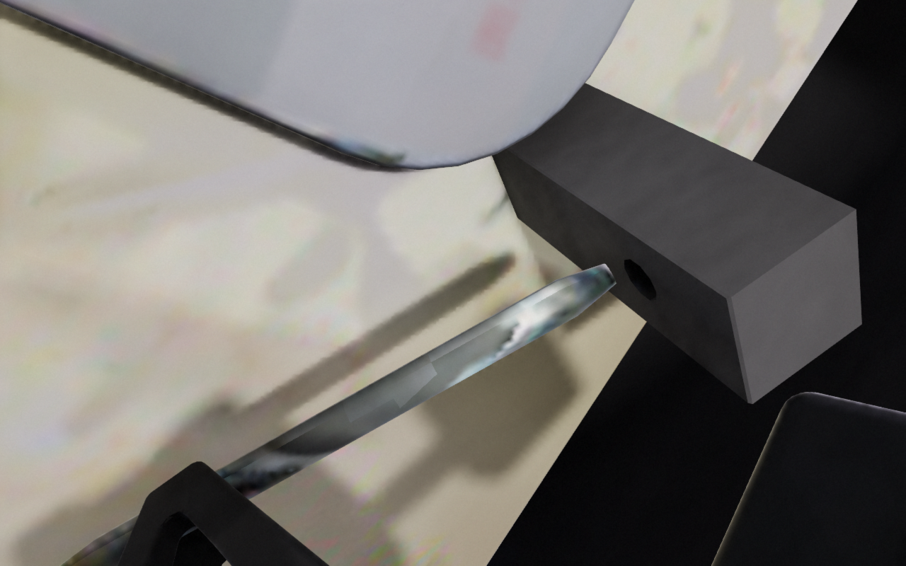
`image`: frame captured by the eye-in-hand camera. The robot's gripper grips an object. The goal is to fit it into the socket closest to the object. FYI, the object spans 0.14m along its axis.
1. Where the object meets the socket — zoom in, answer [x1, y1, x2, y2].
[510, 190, 700, 380]
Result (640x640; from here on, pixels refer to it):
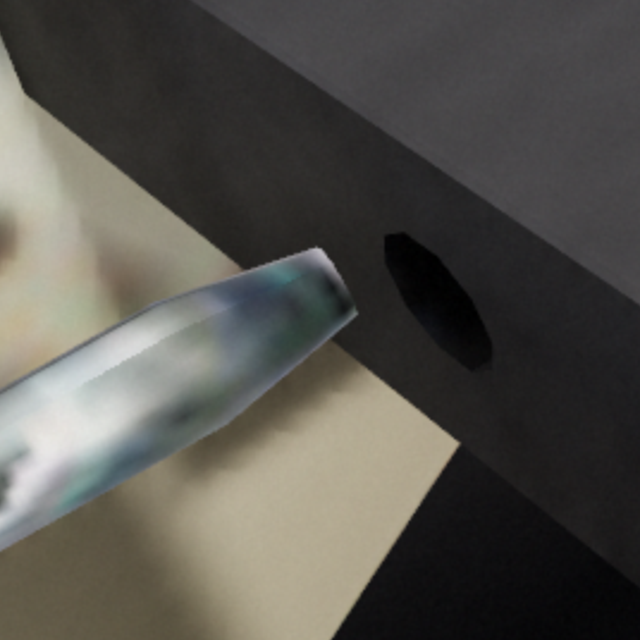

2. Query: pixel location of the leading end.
(337, 280)

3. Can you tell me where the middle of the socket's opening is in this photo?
(437, 302)

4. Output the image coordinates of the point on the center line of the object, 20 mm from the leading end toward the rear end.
(65, 432)

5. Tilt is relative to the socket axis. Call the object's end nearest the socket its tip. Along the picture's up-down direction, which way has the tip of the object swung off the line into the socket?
Downward

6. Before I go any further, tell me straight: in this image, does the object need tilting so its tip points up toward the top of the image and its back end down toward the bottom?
Yes

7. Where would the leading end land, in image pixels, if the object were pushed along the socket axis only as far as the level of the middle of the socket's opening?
(397, 239)

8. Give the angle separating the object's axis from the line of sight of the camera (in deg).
83°

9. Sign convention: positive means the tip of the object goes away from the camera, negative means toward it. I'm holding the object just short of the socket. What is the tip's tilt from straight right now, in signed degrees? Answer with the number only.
-10

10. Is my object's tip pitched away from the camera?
No.

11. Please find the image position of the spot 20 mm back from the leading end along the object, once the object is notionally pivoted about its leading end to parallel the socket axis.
(84, 452)
